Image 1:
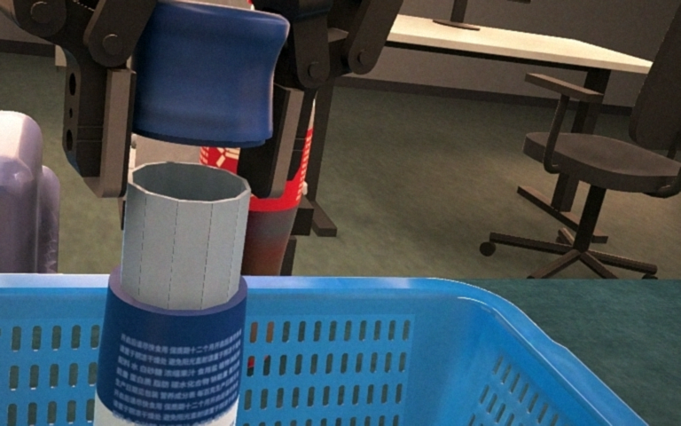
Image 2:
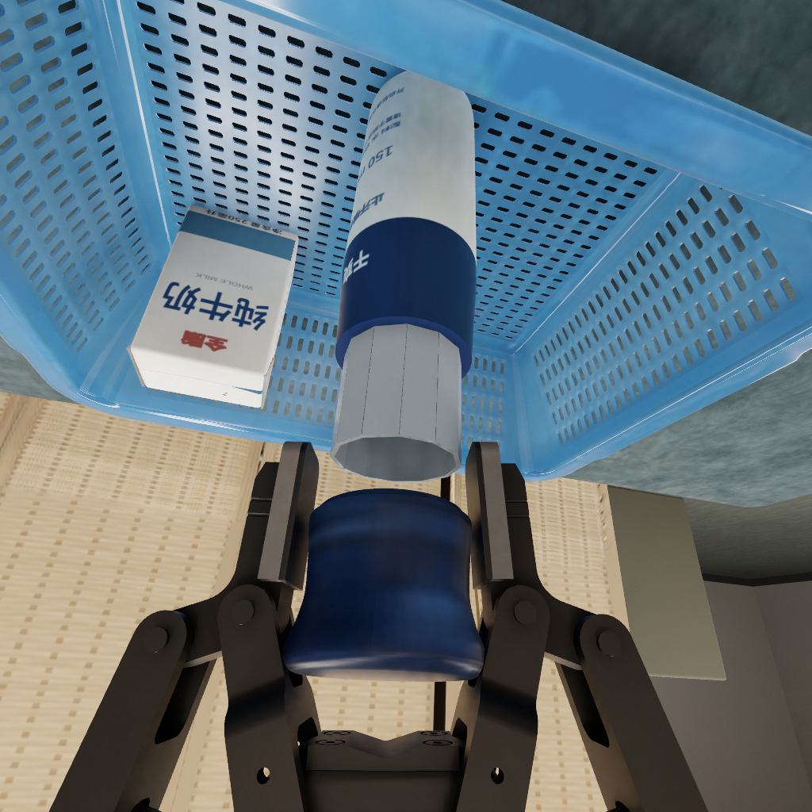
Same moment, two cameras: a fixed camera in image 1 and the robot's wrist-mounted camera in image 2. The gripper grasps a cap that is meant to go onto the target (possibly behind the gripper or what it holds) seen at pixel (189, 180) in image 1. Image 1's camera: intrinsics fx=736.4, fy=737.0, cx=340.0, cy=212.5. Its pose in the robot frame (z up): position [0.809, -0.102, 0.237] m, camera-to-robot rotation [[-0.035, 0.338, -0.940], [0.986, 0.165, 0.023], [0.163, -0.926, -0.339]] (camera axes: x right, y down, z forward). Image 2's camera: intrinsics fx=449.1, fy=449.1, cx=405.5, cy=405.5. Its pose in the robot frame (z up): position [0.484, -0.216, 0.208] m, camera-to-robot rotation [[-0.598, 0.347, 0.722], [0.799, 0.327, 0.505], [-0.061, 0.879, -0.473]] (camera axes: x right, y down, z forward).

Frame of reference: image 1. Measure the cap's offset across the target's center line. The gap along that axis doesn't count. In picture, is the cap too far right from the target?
Yes
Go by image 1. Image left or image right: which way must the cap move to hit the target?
Image left
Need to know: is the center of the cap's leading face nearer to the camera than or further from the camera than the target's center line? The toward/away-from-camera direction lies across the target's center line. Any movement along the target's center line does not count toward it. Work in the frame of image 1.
Nearer
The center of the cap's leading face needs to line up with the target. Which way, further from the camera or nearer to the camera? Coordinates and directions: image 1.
Further
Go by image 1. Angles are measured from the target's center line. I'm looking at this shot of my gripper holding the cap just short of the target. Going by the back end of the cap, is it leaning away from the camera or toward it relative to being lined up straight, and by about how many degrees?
Away from the camera, 6°
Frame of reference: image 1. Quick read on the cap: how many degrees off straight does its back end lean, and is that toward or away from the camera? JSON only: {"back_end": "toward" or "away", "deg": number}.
{"back_end": "away", "deg": 6}
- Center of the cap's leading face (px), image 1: (197, 134)
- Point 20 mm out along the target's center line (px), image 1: (195, 119)
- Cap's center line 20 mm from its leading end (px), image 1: (203, 68)
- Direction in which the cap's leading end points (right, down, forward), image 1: [-0.13, 0.96, 0.24]
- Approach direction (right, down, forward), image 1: [-0.16, 0.93, 0.34]
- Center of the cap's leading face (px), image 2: (391, 518)
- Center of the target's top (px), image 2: (395, 461)
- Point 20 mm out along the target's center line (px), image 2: (390, 529)
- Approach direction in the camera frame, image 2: [0.06, -0.88, 0.47]
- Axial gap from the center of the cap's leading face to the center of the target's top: 16 mm
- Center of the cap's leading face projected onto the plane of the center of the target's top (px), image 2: (395, 464)
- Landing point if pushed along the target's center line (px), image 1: (192, 183)
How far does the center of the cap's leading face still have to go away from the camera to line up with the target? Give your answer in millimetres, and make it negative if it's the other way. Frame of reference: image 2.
-3
